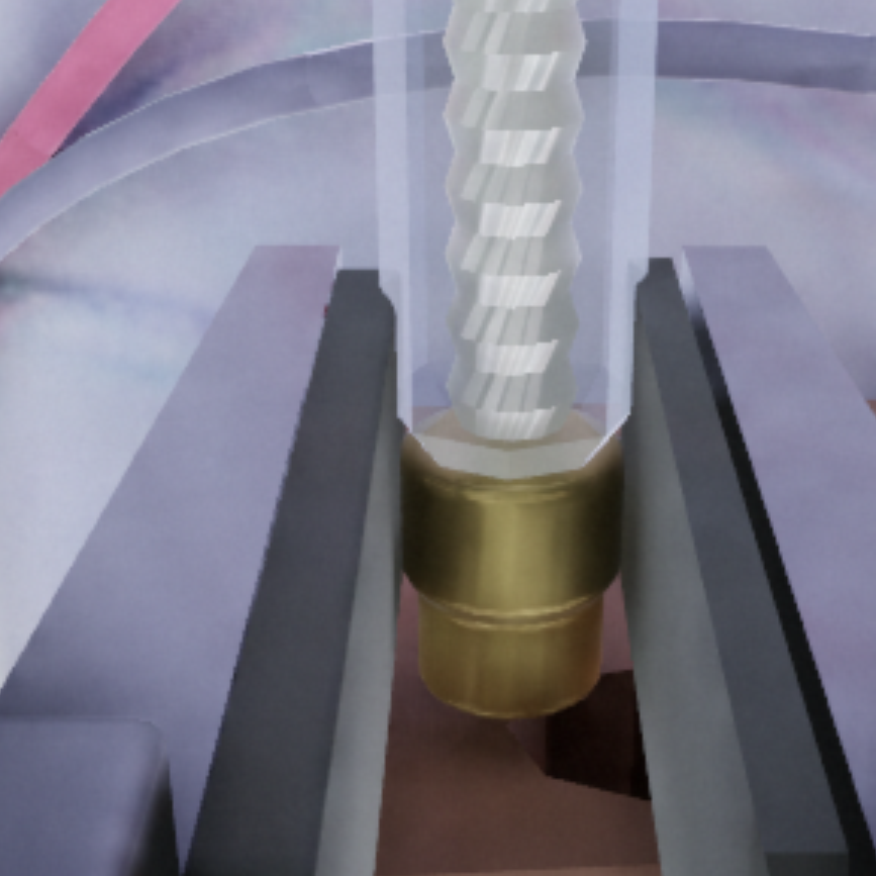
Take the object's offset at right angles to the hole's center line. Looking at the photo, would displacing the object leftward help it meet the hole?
No
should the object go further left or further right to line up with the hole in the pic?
further right
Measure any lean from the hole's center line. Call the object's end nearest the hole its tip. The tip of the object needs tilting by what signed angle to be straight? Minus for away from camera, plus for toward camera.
+6°
